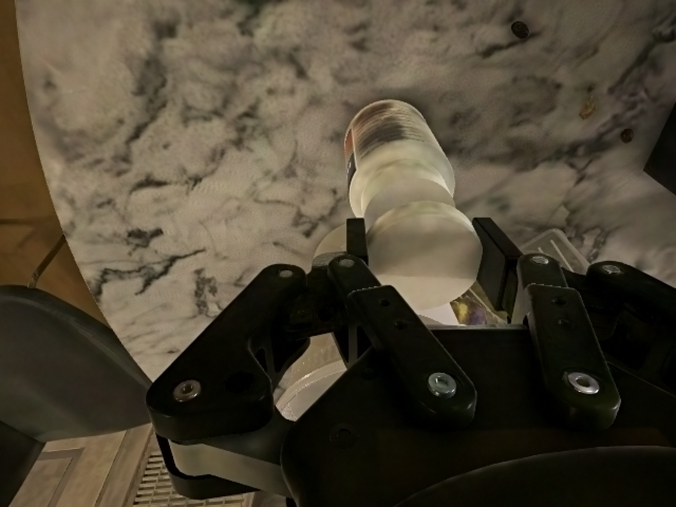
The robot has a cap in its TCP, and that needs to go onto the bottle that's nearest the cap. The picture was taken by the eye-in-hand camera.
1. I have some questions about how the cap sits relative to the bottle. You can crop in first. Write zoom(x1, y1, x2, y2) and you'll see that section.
zoom(280, 130, 490, 340)
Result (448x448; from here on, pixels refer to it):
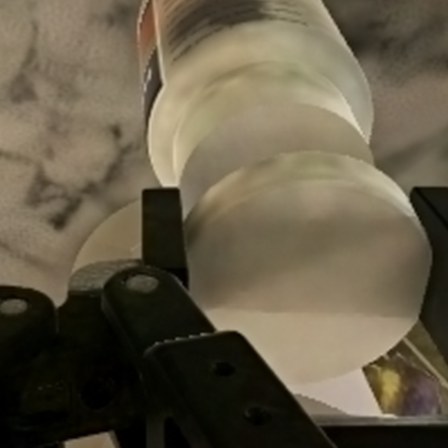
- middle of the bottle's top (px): [276, 191]
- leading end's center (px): [294, 259]
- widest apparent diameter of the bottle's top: 201 px
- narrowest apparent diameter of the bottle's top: 162 px
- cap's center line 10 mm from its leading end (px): [303, 290]
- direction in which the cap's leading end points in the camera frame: [-0.01, -0.58, 0.82]
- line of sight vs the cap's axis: 37°
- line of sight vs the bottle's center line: 34°
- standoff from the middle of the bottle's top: 19.6 mm
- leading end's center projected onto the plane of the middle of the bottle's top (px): [278, 203]
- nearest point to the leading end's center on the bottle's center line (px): [291, 247]
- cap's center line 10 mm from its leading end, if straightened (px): [303, 291]

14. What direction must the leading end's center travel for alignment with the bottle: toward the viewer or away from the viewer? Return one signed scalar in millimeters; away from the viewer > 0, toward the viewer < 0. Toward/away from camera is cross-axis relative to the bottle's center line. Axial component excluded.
-3.0

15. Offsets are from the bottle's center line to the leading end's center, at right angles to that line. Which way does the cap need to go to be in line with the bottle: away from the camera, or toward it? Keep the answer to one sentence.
It needs to go toward the camera.
